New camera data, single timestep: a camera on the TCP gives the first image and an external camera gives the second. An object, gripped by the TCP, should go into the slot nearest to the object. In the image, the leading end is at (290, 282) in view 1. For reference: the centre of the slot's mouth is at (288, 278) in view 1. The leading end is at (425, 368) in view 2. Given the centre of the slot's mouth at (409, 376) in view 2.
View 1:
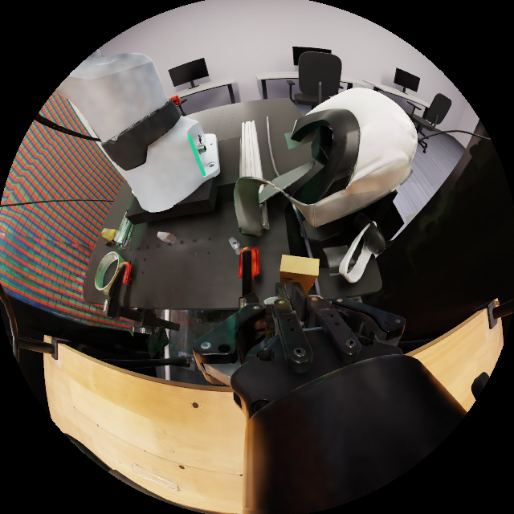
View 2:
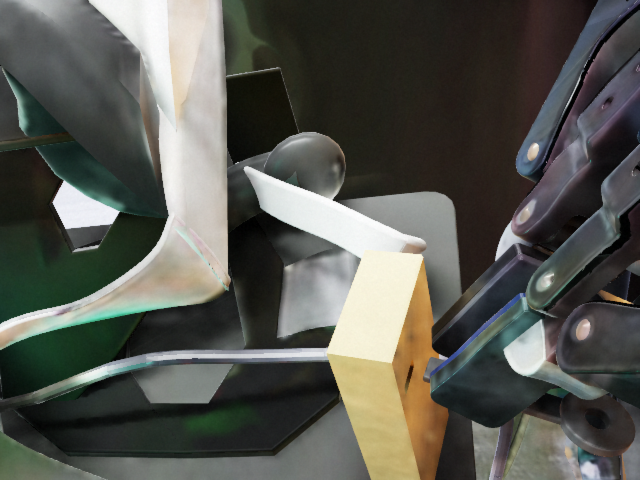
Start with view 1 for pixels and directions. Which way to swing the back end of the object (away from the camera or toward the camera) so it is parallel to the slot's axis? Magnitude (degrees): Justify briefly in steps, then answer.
If it were straight, the object would be seen about 72° from end-on
It's seen about 85° from end-on
Its back end leans 85 - 72 = 13° away from the camera, so its leading end points toward the camera
Answer: Toward, 13°
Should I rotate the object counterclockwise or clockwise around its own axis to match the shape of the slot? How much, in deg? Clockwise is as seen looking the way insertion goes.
Counterclockwise, 9°
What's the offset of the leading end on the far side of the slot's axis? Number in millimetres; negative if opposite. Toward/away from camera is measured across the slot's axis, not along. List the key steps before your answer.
View 1: leading end at (290, 282), slot at (288, 278)
View 2: leading end at (425, 368), slot at (409, 376)
Let g be the gap along the axis, d the offset away from view 1's camera, and s the offset to the right in view 1
s ≈ 2.3 mm
In view 1 it looks 3.4 mm out along the axis: 0.95 g + 0.33 d = 3.4
In view 2 it looks -2.9 mm across the axis (down is positive): 0.52 d - 0.85 s = -2.9
Solving: g = 4.2 mm, d = -1.8 mm
Answer: -1.8
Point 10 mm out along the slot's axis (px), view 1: (286, 288)
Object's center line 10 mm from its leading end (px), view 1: (288, 292)
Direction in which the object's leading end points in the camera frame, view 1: [0.20, -0.96, 0.18]
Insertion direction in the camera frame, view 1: [0.19, -0.89, 0.41]
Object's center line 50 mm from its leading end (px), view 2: (622, 430)
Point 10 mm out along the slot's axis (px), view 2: (446, 382)
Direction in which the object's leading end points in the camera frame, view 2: [-0.94, -0.27, 0.23]
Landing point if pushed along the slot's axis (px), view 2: (410, 365)
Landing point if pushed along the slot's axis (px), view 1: (290, 278)
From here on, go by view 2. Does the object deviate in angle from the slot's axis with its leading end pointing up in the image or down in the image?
Up
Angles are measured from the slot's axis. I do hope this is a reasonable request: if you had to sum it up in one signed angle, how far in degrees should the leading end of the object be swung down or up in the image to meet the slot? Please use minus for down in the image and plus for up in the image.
-9°
